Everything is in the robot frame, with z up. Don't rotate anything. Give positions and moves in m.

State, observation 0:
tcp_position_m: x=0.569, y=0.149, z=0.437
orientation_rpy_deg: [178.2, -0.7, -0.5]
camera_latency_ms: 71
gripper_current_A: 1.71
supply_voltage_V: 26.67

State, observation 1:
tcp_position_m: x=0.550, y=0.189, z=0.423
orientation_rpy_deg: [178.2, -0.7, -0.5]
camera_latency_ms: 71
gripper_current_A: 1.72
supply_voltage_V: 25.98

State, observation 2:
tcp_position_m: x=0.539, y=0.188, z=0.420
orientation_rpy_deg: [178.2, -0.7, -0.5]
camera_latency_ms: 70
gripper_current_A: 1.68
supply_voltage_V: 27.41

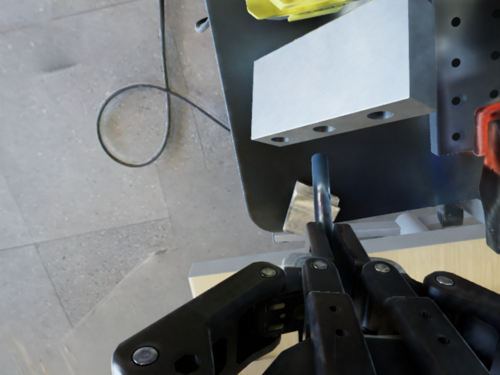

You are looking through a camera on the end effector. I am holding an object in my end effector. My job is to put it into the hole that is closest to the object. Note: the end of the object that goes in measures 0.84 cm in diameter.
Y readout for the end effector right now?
0.188

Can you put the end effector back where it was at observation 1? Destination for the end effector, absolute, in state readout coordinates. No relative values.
x=0.550, y=0.189, z=0.423

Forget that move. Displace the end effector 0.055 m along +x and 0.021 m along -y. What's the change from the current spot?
x=0.055, y=-0.021, z=0.000
